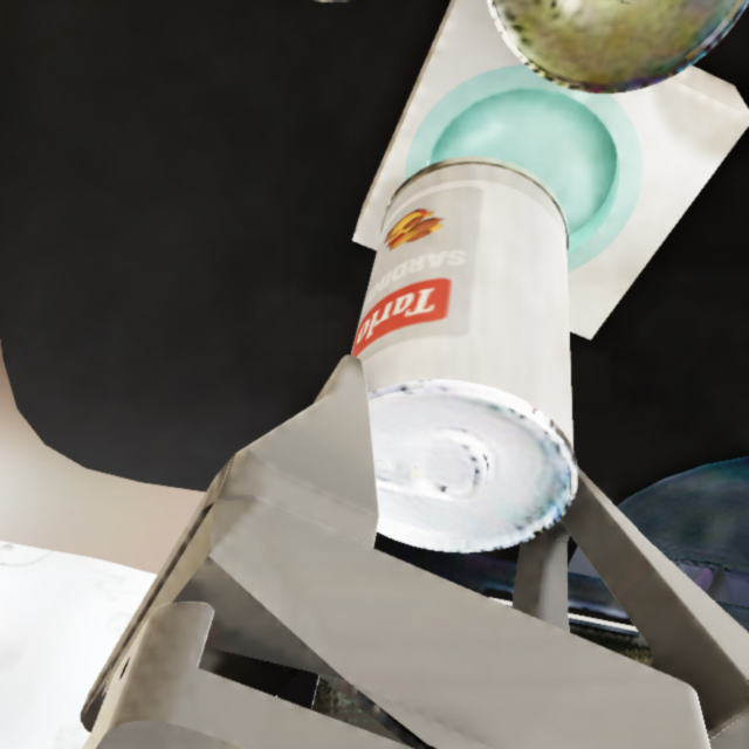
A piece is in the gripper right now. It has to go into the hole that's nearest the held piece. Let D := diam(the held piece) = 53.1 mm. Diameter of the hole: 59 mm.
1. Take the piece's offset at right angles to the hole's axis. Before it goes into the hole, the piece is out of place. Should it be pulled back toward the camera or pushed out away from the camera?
Pulled back

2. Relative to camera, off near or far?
Far

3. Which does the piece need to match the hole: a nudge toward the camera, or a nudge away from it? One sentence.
It needs a nudge toward the camera.

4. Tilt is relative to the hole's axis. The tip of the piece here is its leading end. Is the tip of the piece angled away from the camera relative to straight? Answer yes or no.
no

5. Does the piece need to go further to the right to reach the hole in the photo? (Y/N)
Y

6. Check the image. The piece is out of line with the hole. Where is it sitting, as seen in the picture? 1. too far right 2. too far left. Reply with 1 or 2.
2

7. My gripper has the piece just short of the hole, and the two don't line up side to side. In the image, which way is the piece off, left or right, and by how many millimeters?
Left, 13.4 mm
